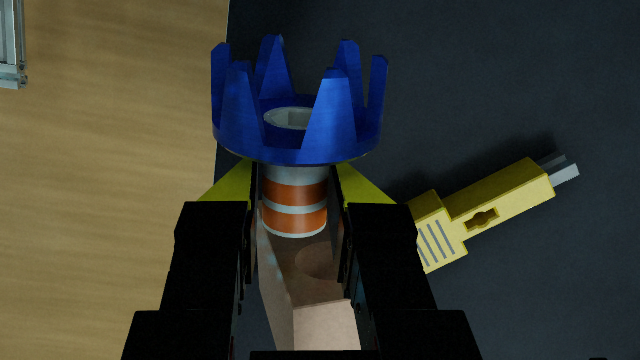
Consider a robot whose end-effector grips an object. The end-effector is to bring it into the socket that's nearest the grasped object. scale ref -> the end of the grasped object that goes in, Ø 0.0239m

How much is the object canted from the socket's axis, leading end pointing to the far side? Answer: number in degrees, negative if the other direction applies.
1
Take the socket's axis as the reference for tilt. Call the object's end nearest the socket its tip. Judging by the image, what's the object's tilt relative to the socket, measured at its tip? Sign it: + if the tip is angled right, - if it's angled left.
-3°
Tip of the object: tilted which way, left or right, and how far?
3° to the left
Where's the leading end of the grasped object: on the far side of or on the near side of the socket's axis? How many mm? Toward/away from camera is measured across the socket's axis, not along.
Near side, 1.8 mm
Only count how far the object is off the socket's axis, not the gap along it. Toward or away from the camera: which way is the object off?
Toward the camera
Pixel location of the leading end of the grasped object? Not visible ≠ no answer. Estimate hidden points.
(294, 221)
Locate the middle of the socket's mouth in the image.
(330, 259)
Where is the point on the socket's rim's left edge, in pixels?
(294, 260)
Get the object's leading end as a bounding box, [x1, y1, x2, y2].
[262, 206, 325, 238]
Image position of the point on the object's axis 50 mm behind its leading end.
(298, 92)
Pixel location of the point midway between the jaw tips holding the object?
(295, 163)
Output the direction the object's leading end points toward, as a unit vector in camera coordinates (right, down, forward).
[-0.05, 0.90, 0.43]
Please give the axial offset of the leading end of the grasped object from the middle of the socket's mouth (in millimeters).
18.0 mm
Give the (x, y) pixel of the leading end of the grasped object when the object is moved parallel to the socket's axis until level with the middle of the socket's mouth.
(295, 262)
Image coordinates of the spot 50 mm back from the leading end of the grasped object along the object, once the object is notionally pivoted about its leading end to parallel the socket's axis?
(290, 91)
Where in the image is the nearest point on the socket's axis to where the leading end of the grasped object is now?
(330, 218)
